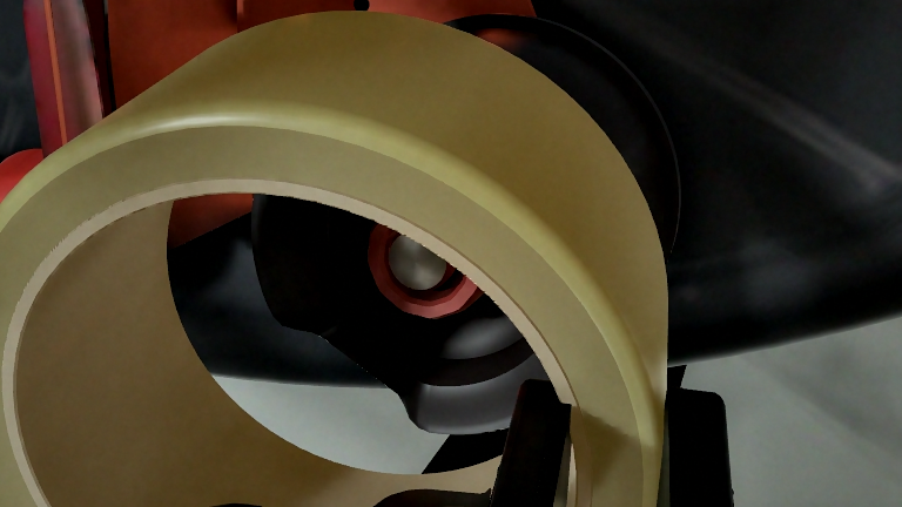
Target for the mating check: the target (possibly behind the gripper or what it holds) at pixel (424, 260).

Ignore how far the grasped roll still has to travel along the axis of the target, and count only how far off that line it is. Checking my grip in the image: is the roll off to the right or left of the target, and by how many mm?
Left, 4.2 mm

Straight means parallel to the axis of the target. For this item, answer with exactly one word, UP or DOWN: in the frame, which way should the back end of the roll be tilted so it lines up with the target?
UP

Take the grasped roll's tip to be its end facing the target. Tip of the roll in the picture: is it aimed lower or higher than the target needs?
higher

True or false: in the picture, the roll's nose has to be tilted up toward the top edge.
False

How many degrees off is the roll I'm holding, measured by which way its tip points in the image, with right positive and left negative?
-7°

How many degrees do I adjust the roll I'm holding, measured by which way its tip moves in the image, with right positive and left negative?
7°

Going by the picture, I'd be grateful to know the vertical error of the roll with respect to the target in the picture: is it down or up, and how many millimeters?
Down, 2.6 mm
